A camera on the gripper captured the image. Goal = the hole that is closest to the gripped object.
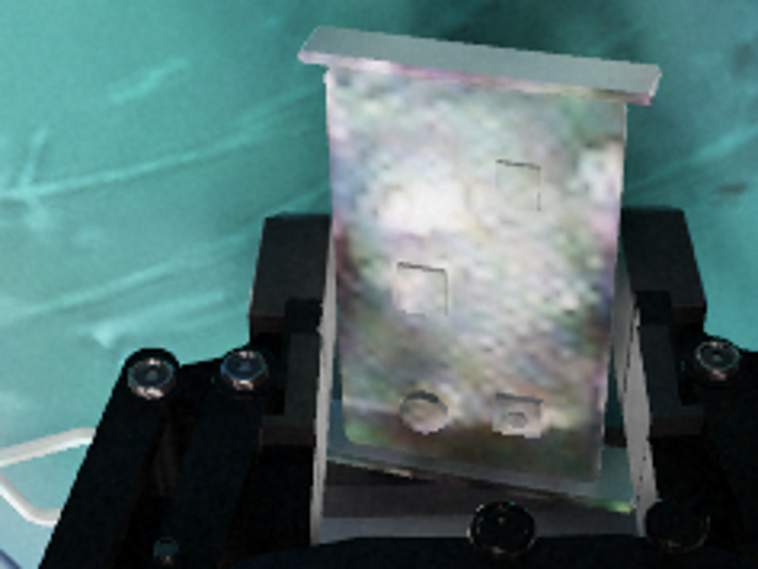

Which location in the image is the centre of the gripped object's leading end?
(473, 460)

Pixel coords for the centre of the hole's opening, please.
(474, 473)

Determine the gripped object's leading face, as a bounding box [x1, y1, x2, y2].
[300, 404, 646, 516]

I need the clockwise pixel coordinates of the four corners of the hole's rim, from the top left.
(297, 438), (647, 424), (660, 502), (292, 518)

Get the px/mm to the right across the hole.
7.4

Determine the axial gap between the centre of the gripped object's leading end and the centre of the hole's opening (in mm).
2.6

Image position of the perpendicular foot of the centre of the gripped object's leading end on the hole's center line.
(474, 461)

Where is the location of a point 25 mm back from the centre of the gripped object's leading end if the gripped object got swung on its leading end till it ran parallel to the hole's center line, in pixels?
(471, 330)

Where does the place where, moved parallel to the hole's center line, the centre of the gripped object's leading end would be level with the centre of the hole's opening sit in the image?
(473, 472)

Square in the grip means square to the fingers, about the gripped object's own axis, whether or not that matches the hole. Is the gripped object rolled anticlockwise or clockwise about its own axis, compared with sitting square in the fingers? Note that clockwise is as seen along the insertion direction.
Clockwise

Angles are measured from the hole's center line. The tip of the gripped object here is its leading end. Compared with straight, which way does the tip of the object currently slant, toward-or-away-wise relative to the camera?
Toward the camera

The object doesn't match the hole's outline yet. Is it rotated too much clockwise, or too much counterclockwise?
It's rotated too much clockwise.

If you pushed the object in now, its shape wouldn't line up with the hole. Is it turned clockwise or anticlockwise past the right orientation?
It's turned clockwise past it.
